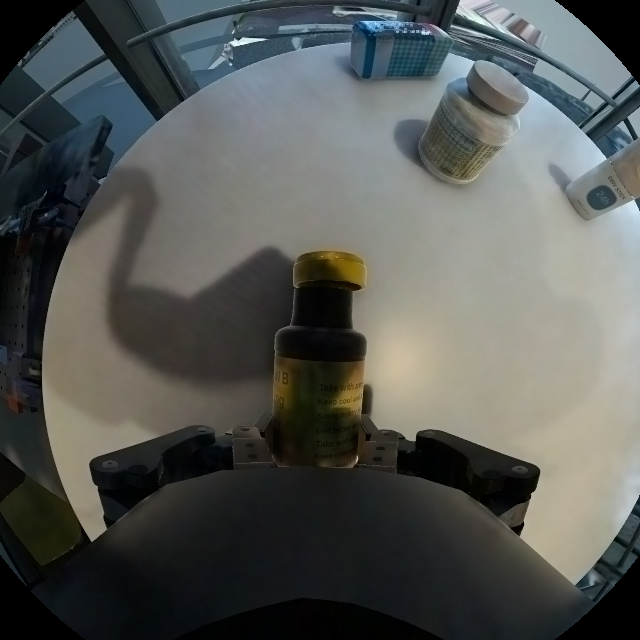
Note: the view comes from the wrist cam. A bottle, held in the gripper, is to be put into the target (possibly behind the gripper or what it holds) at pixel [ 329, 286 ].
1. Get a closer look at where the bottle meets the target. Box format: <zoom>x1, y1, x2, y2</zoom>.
<zoom>210, 180, 490, 460</zoom>
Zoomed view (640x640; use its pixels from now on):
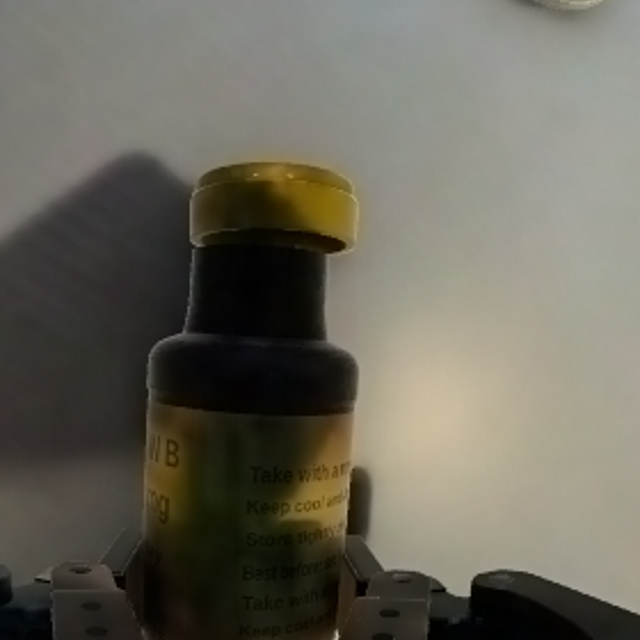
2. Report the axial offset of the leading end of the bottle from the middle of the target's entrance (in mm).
3.7
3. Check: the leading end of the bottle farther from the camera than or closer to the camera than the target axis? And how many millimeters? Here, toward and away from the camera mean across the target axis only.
Unclear from this view: somewhere between 10.0 mm closer and 4.0 mm farther. I'd look again from closer, or from another side.
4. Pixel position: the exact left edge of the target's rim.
(198, 241)
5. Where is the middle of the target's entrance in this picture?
(273, 244)
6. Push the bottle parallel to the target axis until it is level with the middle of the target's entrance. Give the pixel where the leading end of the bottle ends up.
(261, 240)
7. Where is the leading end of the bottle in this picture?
(260, 255)
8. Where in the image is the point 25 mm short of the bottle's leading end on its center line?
(254, 361)
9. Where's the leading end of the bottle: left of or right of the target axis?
left
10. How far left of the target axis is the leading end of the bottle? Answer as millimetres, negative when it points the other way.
2.9
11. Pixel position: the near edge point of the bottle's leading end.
(260, 244)
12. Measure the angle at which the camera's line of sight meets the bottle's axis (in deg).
82
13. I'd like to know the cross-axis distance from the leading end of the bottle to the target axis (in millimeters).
5.7
